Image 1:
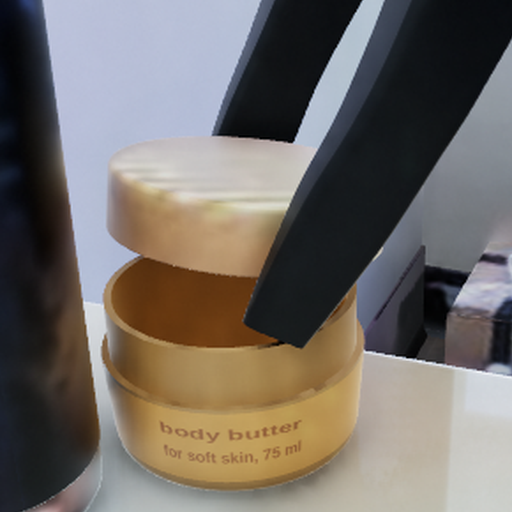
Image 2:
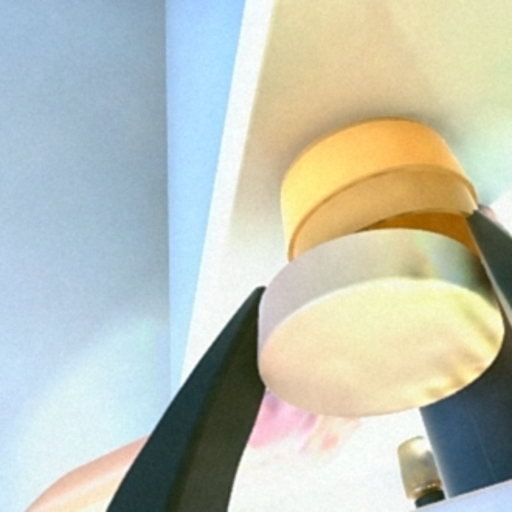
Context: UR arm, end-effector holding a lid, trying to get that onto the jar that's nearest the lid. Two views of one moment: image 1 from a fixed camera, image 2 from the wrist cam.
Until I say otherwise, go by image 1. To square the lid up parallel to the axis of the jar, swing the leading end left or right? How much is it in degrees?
7 degrees right

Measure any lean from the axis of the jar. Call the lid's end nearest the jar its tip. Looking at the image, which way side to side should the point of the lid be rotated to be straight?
Right

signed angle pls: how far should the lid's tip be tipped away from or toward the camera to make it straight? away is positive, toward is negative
+8°

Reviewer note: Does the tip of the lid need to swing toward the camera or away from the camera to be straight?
The tip needs to swing 8° away from the camera.

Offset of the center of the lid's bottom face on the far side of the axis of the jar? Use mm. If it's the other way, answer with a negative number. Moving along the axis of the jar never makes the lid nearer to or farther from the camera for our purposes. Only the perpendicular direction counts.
10.7

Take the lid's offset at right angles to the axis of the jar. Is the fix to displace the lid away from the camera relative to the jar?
No

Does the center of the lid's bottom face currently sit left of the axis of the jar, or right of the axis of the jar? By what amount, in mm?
4.8 mm right

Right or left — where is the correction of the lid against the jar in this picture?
Left
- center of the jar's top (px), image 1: (230,287)
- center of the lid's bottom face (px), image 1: (246,232)
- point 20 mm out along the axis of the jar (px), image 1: (226,216)
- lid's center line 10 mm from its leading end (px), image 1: (248,195)
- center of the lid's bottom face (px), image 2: (376,304)
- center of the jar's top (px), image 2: (399,271)
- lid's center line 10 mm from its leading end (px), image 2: (380,334)
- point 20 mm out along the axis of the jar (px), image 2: (419,327)
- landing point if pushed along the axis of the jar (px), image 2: (367,275)
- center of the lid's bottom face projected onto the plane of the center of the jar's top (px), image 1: (247,268)
